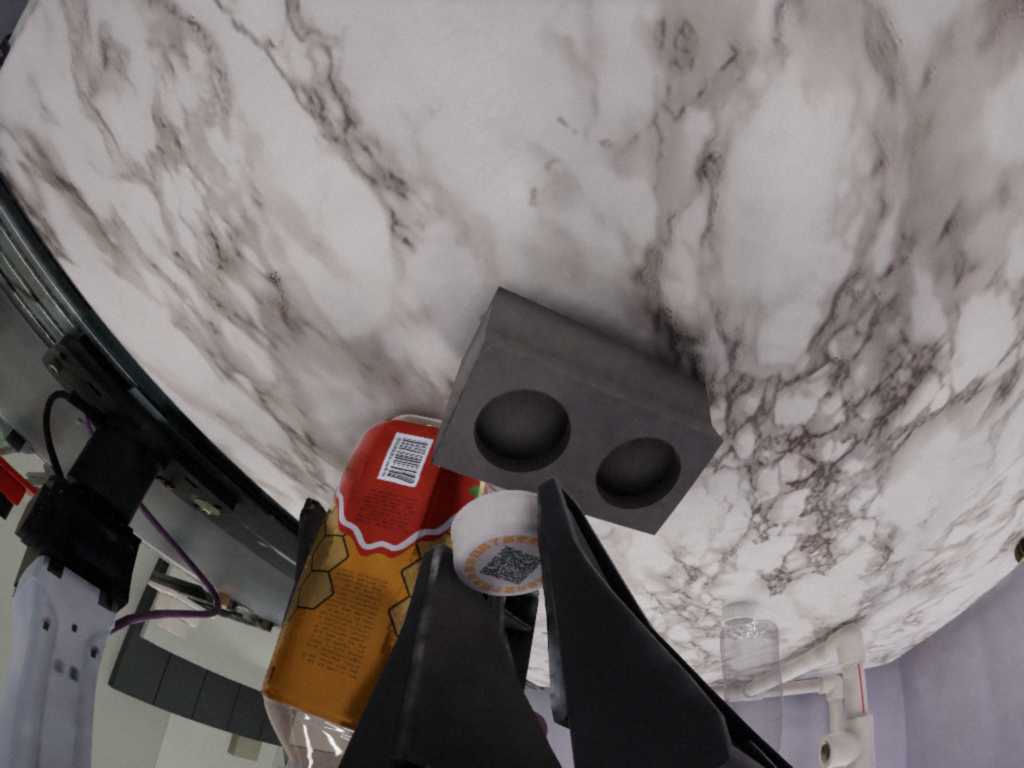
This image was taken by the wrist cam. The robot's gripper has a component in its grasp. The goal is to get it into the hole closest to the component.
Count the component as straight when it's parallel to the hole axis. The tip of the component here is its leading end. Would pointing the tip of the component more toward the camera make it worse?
Yes

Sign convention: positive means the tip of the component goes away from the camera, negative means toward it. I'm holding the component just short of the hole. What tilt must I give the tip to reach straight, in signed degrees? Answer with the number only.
6

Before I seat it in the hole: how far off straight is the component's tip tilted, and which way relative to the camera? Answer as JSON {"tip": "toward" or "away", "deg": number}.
{"tip": "toward", "deg": 6}

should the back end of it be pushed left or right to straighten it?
left

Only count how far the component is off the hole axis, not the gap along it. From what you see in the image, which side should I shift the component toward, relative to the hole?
The right

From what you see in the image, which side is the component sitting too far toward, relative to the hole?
The left

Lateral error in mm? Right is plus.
-6.3 mm

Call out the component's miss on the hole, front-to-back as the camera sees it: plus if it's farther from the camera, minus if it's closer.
+8.8 mm
